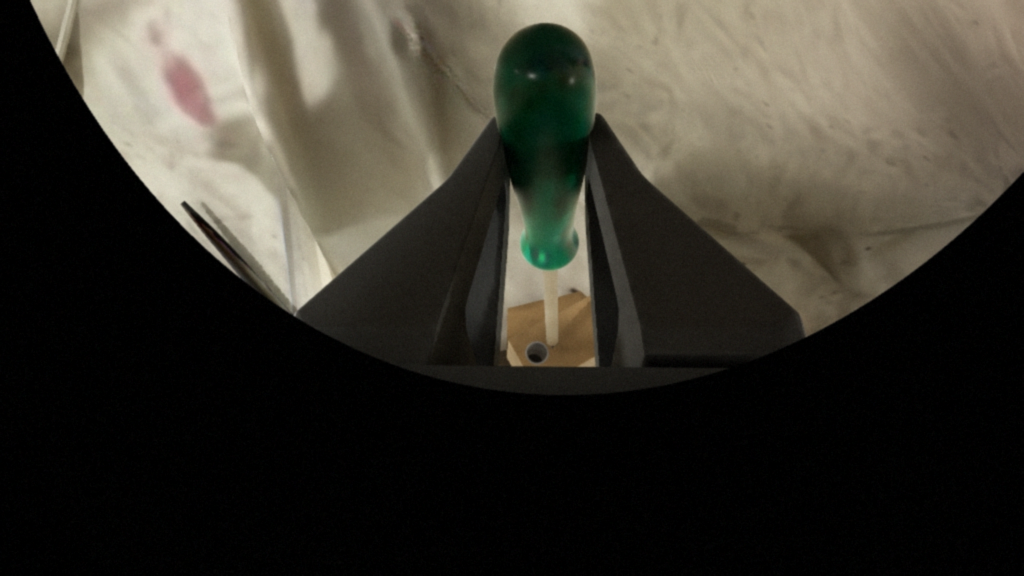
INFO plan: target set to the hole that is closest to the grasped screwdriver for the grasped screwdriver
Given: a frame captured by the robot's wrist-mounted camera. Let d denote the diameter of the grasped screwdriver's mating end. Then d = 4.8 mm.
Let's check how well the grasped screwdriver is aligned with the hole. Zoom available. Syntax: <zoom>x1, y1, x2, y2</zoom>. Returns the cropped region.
<zoom>510, 290, 610, 390</zoom>
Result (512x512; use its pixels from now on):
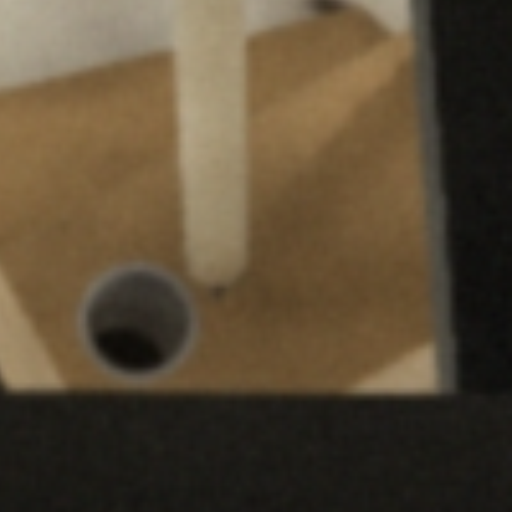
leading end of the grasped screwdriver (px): (217, 291)
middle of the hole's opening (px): (137, 321)
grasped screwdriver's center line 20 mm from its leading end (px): (215, 192)
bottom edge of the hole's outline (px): (138, 372)
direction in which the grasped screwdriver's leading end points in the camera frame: [0.07, 0.47, 0.88]
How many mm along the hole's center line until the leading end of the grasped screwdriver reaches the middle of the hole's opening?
Can't tell exactly from nearly end-on: about 0 to 15 mm. A side view would help.
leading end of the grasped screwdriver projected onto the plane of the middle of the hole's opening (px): (215, 296)
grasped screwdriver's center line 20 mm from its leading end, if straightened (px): (243, 231)
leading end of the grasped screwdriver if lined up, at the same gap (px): (139, 316)
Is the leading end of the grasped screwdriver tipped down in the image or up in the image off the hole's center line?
down
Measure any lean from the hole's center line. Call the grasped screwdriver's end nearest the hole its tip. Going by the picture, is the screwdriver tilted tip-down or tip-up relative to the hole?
tip-down
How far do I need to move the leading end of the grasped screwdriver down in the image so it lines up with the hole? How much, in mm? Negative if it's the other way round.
2.2
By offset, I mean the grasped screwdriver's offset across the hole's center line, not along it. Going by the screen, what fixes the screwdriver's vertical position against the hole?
Bring it lower
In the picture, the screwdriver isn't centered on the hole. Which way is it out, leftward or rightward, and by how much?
Rightward, 6.4 mm
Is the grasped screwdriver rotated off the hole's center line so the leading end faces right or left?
right
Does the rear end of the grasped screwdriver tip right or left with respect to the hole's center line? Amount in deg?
6° left
